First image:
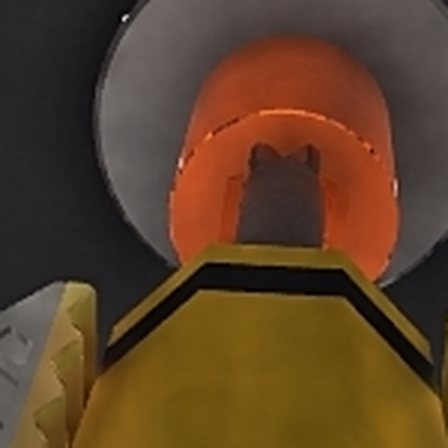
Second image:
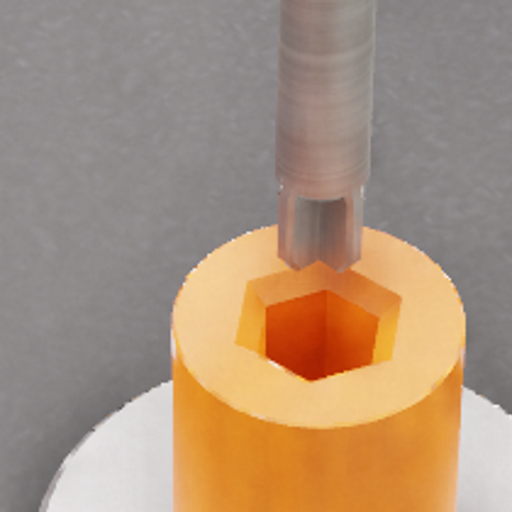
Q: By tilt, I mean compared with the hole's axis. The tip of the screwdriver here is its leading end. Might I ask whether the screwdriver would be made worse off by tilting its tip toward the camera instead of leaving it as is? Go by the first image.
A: No
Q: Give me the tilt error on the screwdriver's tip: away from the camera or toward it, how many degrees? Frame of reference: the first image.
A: Away from the camera, 6°
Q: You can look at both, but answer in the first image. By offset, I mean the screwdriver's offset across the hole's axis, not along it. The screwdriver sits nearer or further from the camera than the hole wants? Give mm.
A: Nearer, 7.0 mm.
